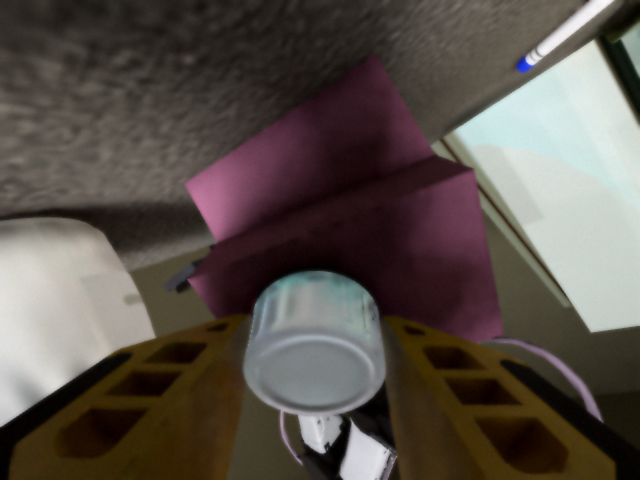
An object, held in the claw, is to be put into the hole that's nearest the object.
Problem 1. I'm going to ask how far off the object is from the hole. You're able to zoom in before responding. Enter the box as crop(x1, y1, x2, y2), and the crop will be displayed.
crop(200, 180, 470, 450)
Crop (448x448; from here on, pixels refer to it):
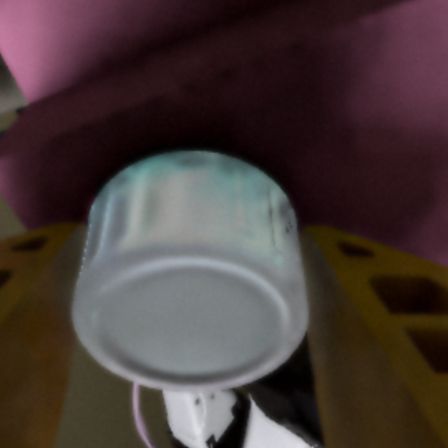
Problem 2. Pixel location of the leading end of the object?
(192, 234)
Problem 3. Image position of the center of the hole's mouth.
(189, 236)
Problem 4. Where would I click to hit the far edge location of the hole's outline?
(187, 313)
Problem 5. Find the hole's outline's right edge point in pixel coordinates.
(297, 239)
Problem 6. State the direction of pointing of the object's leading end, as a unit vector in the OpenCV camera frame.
[0.01, -0.48, 0.88]
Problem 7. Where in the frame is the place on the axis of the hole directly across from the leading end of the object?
(189, 245)
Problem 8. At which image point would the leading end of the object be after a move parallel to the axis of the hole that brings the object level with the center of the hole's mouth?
(192, 225)
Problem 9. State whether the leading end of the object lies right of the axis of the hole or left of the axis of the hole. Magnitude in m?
right, 0.0006 m
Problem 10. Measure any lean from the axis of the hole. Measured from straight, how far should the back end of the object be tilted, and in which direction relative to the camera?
4.0°, toward the camera
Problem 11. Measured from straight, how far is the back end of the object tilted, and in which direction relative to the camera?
4.0°, away from the camera
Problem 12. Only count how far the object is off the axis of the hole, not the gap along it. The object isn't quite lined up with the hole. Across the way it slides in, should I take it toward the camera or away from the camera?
away
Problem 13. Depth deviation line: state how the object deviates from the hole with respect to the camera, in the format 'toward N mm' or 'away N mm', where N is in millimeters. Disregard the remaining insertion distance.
toward 3.3 mm
